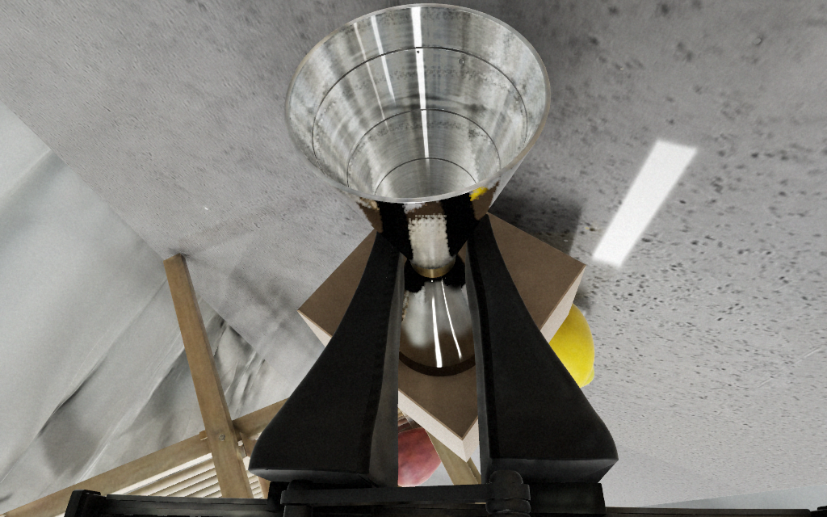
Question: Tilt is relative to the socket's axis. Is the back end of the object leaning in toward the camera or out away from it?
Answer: toward

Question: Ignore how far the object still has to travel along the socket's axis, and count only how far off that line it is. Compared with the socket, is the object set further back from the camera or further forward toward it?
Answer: Further back

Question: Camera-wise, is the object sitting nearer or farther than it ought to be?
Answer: farther

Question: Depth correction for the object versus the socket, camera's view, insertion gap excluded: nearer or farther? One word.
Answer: nearer

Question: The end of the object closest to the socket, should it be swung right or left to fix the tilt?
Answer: It should be swung right.

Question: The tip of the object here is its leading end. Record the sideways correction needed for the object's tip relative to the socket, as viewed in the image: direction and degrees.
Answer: Right, 2°
